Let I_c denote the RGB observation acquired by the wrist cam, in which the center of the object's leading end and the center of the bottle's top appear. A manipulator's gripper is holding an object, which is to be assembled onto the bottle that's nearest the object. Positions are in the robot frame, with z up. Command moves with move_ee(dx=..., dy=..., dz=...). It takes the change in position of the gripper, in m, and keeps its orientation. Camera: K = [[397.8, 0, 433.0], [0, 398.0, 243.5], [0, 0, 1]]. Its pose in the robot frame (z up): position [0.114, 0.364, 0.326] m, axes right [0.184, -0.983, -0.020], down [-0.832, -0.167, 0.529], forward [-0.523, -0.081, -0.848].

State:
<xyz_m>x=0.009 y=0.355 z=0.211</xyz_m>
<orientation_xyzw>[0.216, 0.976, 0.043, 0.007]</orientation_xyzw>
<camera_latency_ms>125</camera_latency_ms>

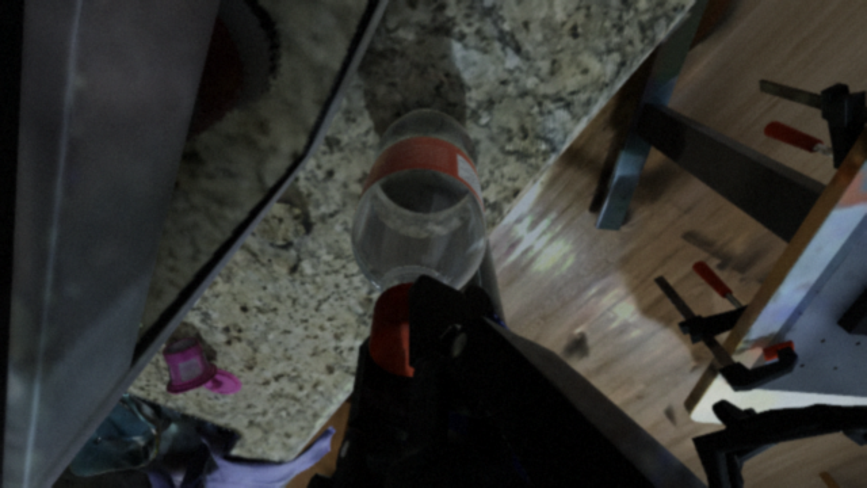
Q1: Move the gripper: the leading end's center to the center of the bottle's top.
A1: move_ee(dx=-0.002, dy=0.000, dz=-0.010)
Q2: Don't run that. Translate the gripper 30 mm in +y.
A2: move_ee(dx=0.000, dy=0.030, dz=0.000)
